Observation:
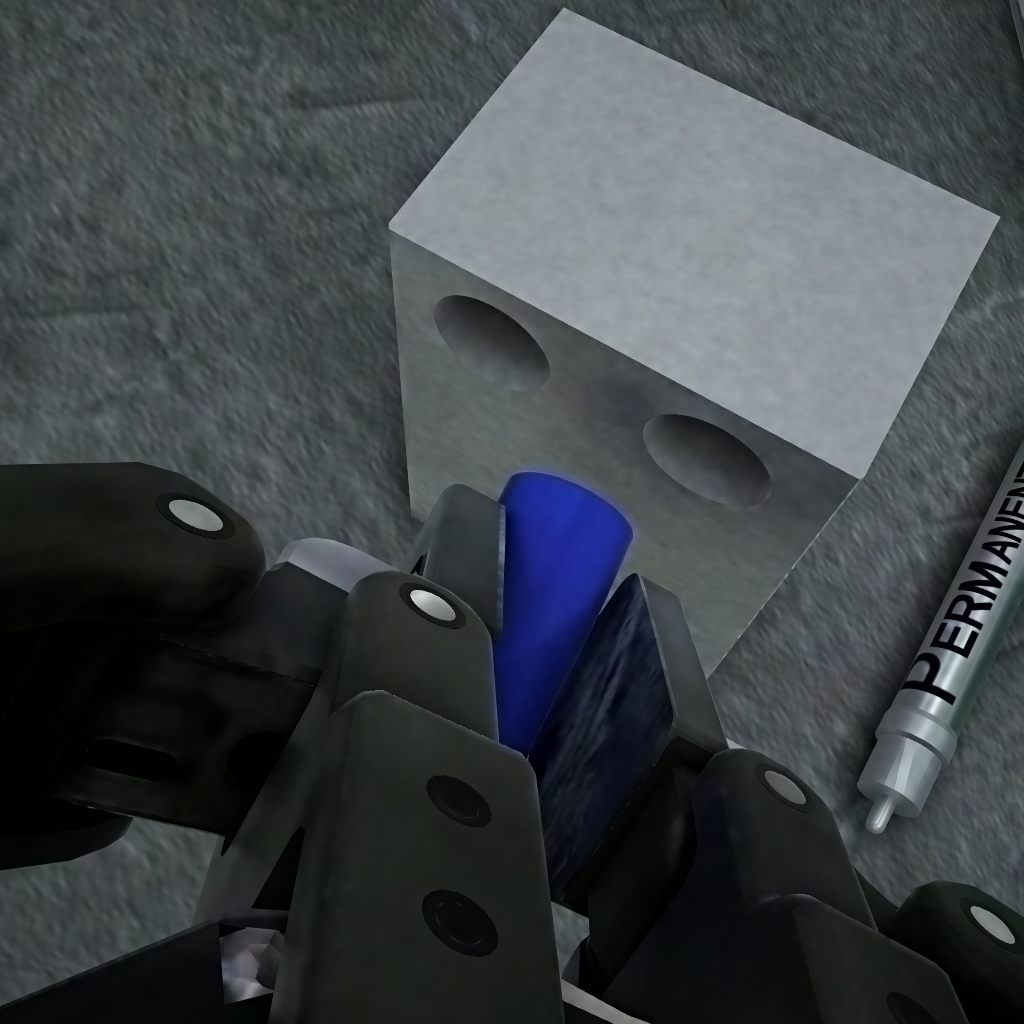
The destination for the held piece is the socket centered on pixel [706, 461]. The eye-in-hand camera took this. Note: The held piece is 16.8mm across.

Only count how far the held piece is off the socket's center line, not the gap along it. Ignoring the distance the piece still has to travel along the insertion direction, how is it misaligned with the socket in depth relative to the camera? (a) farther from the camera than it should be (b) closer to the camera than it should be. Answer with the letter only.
b
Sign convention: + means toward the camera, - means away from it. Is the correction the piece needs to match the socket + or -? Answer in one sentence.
The correction is -.
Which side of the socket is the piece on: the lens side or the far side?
the lens side
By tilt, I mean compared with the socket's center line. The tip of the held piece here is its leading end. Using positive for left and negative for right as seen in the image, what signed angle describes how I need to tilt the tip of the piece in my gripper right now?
-6°
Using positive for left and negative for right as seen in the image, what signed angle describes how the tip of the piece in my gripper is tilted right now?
6°
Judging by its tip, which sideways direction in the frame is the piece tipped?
Left
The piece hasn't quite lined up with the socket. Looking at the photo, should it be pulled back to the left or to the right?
It should be pulled back to the right.
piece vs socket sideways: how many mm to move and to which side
11.2 mm, right
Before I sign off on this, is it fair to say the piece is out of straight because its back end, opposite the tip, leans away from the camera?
Yes
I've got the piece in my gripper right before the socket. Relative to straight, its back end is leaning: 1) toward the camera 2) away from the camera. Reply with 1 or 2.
2
